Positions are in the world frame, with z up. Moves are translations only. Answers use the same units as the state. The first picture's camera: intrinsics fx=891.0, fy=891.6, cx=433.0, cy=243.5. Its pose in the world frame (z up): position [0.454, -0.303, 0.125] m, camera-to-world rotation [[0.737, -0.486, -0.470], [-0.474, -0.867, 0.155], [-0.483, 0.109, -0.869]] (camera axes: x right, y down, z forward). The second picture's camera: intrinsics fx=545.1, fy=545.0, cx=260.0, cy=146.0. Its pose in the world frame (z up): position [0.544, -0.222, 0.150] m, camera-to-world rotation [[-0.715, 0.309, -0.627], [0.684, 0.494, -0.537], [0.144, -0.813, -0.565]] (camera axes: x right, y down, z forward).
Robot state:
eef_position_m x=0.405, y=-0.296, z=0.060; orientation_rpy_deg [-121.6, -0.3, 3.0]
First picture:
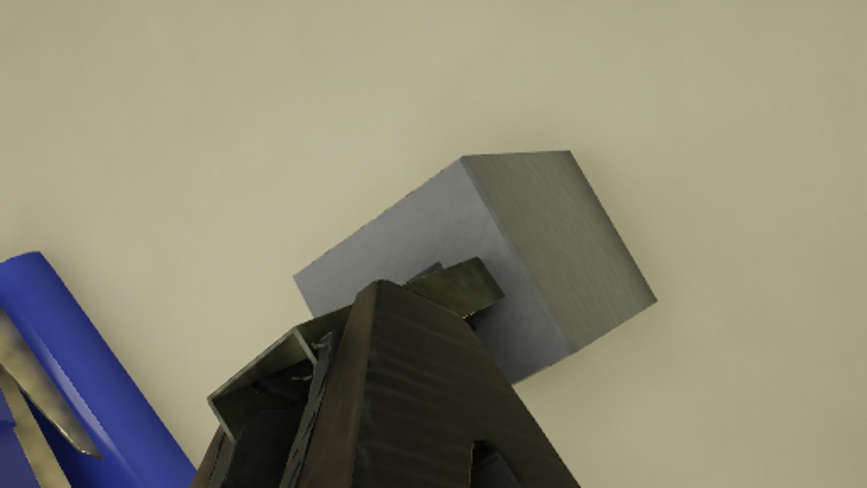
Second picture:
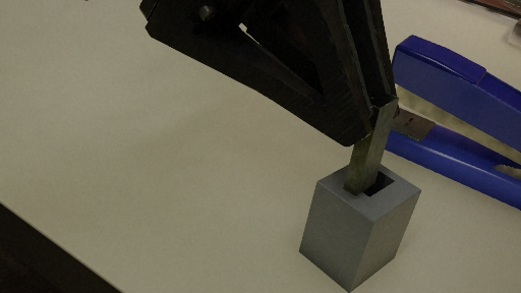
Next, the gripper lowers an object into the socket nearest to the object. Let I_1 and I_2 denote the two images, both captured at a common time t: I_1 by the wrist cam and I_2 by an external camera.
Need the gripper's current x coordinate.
0.405 m

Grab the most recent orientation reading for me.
[-121.6, -0.3, 3.0]

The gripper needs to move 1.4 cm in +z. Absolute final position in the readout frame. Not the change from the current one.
x=0.405, y=-0.296, z=0.074

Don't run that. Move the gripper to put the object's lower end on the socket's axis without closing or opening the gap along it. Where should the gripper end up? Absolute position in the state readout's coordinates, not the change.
x=0.398, y=-0.295, z=0.060
